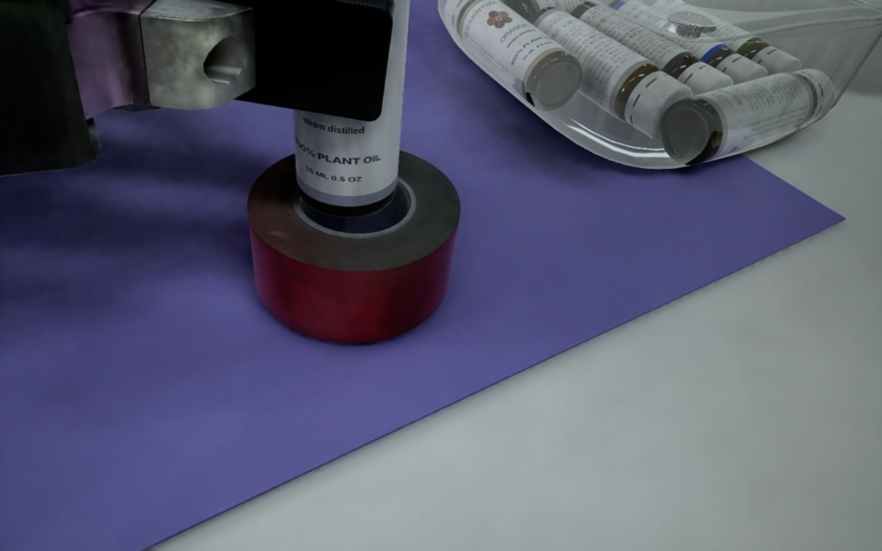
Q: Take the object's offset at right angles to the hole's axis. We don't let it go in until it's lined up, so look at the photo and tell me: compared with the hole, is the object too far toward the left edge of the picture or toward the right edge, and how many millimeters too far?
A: Toward the left edge, 2 mm
